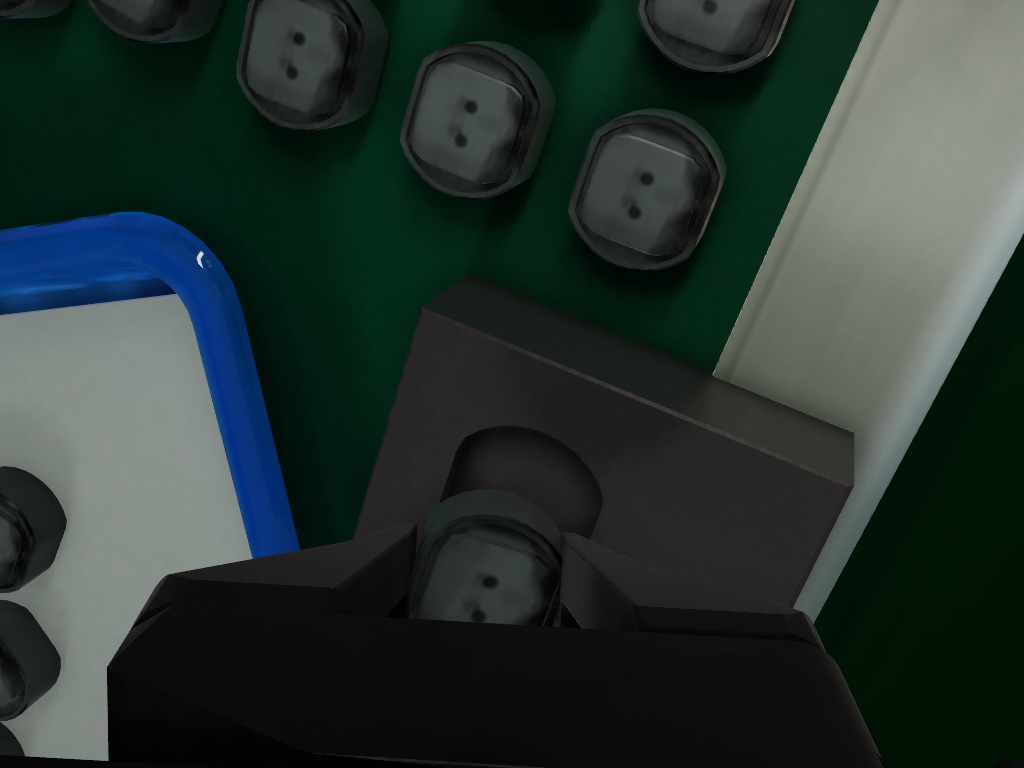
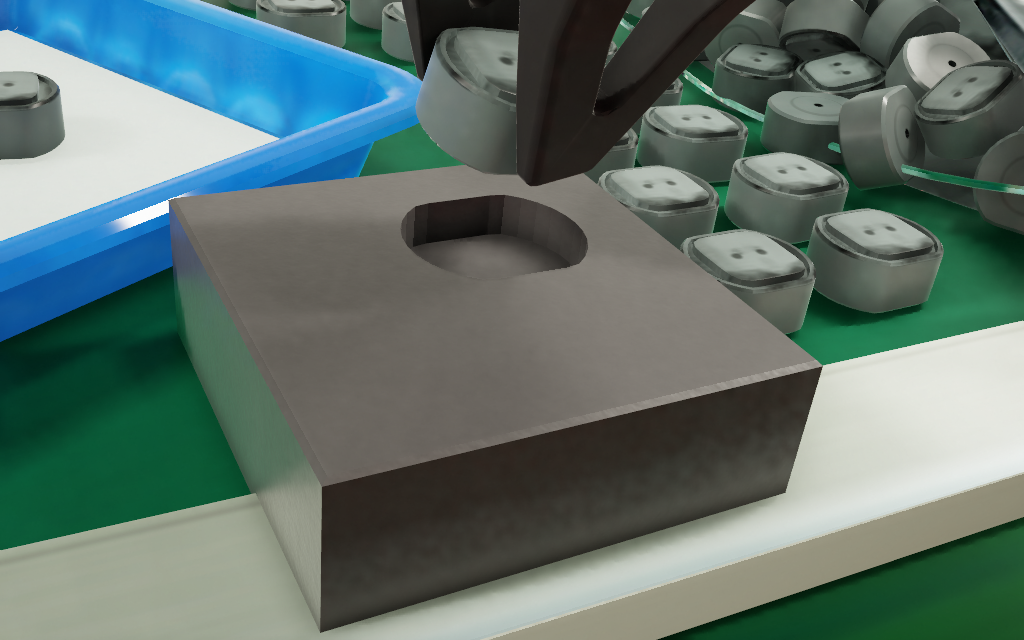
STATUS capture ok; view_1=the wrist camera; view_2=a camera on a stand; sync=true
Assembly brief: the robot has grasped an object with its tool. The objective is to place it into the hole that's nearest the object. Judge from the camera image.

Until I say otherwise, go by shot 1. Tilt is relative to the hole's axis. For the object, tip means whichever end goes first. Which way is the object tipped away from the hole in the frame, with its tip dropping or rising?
dropping
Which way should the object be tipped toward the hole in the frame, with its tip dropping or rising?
rising
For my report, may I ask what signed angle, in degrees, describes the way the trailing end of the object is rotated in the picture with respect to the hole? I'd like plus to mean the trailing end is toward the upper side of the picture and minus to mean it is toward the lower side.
+4°
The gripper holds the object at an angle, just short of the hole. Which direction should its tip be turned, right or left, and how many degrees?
Right, 15 degrees
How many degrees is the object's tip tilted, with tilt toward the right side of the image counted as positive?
-15°
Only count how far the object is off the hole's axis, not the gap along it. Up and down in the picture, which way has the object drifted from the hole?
Down
